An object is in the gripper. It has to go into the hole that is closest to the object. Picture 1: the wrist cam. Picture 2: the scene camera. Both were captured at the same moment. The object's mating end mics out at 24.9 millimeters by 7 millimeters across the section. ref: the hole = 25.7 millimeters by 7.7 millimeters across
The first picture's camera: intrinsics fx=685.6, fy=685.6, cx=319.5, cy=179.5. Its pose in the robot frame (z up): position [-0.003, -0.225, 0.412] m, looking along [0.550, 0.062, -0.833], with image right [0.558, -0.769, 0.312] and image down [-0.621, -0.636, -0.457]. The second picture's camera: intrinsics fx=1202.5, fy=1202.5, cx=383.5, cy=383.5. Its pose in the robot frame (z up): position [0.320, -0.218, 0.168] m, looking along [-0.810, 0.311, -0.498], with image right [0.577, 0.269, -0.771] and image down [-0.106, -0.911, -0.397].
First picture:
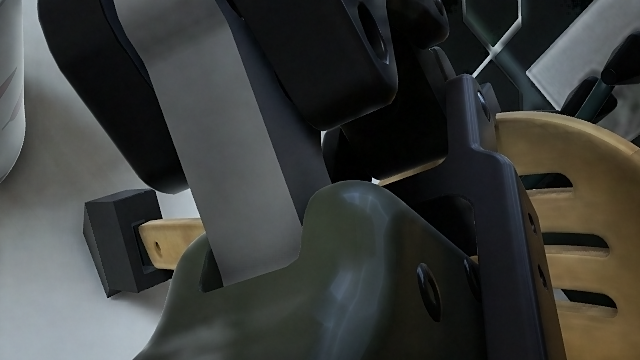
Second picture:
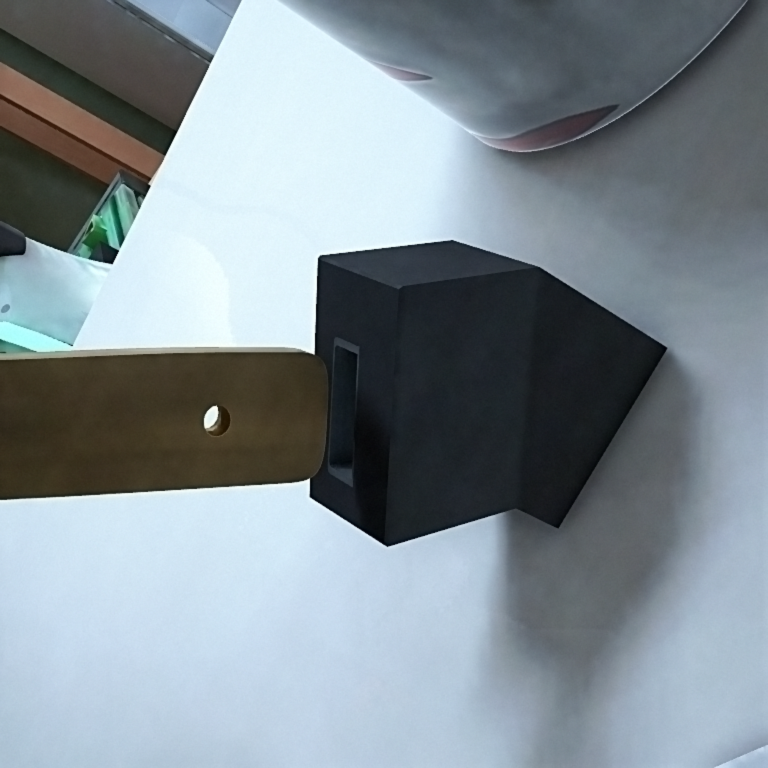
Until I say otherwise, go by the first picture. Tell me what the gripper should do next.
Tilt the object's back end 11 deg further from the camera, pivoting on its leading end. Roll it 7 deg clockwise, as seen from its back end. Shift the object 1 mm toward the bottom of the picture. Then slide it straight in.
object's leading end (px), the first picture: (150, 245)
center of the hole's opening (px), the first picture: (144, 246)
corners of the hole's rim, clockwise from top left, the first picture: (131, 226), (144, 221), (156, 266), (144, 271)
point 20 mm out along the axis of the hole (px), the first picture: (163, 247)
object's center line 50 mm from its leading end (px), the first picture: (183, 245)
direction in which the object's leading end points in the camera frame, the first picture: [-0.52, 0.08, 0.85]
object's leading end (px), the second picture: (319, 413)
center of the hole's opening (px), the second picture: (342, 411)
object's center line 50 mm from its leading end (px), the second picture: (55, 423)
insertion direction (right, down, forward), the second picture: [0.79, -0.16, 0.59]
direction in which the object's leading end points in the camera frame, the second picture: [0.88, -0.02, 0.48]
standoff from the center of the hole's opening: 6 mm
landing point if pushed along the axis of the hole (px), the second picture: (345, 408)
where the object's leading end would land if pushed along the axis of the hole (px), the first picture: (144, 244)
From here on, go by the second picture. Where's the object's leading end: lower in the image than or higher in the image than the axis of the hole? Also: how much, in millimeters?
higher, 1 mm
